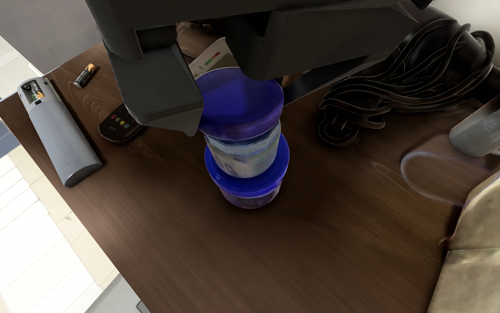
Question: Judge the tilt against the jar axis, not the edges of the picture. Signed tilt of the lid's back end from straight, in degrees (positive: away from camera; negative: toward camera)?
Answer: +10°

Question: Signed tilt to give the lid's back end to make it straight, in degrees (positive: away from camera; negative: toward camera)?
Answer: -10°

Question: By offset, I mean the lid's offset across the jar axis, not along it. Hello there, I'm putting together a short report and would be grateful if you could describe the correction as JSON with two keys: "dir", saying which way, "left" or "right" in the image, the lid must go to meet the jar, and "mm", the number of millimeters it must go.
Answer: {"dir": "right", "mm": 3.0}

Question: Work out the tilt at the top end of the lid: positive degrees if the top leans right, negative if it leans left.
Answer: +7°

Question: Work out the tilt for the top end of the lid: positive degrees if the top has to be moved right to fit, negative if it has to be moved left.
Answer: -7°
